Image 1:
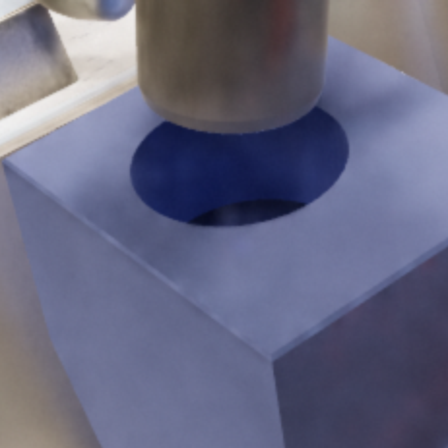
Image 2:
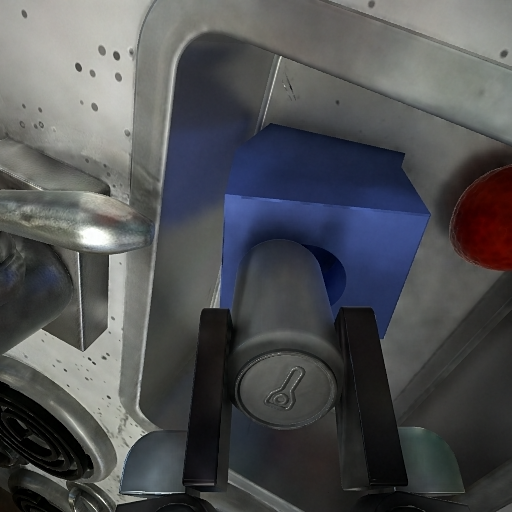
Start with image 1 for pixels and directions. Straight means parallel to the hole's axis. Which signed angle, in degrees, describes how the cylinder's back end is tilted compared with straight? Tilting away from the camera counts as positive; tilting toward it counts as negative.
+5°
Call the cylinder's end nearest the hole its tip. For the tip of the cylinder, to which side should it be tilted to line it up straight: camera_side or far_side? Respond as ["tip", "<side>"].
["tip", "far_side"]
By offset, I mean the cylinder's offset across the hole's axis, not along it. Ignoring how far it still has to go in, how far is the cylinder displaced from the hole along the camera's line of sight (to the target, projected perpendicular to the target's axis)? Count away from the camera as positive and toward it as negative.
+11 mm
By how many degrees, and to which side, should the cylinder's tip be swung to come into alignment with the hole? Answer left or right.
8 degrees, right
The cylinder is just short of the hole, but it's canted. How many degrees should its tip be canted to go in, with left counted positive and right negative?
-8°
